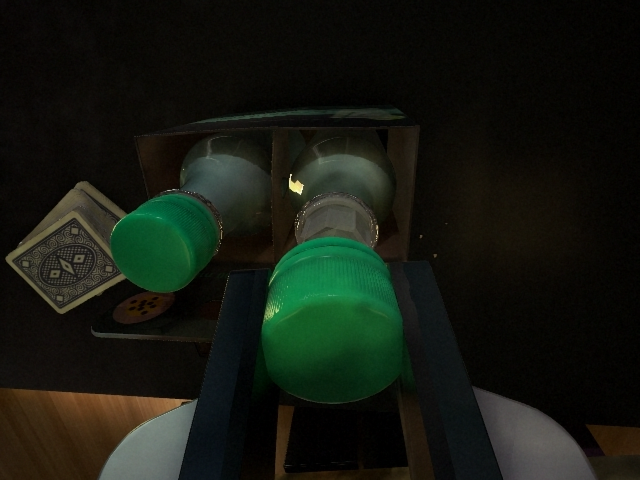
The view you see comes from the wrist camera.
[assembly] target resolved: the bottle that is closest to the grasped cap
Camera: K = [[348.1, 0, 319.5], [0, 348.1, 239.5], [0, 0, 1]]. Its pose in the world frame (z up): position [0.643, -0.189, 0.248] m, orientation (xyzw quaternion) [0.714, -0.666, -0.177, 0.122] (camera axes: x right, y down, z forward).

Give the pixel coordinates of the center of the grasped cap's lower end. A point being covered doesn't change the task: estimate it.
(330, 289)

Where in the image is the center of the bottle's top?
(333, 257)

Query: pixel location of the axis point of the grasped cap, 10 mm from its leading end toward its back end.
(332, 322)

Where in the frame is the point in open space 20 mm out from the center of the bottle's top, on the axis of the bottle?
(327, 298)

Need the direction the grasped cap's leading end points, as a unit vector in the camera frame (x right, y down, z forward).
[-0.01, -0.49, 0.87]

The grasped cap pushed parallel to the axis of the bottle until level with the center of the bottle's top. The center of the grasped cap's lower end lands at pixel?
(336, 243)

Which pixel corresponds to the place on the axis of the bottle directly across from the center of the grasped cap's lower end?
(327, 306)

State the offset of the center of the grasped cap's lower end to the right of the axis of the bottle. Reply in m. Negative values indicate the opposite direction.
0.000

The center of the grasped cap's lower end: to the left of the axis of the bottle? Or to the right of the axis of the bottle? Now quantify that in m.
0.000 m

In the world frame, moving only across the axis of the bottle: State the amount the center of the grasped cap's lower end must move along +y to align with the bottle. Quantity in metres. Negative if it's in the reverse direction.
0.001

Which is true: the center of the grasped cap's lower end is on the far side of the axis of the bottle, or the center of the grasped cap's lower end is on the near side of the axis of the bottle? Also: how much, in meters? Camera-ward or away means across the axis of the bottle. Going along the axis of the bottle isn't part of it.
0.004 m to the near side

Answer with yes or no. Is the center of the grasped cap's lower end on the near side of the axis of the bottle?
Yes

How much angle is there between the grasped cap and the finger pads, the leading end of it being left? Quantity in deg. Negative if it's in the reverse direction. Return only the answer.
1

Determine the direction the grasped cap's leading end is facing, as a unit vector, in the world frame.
[0.08, 0.10, -0.99]

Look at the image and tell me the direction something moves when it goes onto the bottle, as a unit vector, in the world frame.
[0.00, 0.00, -1.00]

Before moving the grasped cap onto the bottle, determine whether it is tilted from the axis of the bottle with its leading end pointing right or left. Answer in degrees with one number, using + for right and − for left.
-6

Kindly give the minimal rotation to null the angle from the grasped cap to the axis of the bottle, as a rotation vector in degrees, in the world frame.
[-6, 4, 0]

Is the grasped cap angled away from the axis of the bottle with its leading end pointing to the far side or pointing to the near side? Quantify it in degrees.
4° to the near side

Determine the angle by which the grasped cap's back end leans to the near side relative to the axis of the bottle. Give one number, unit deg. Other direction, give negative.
-4
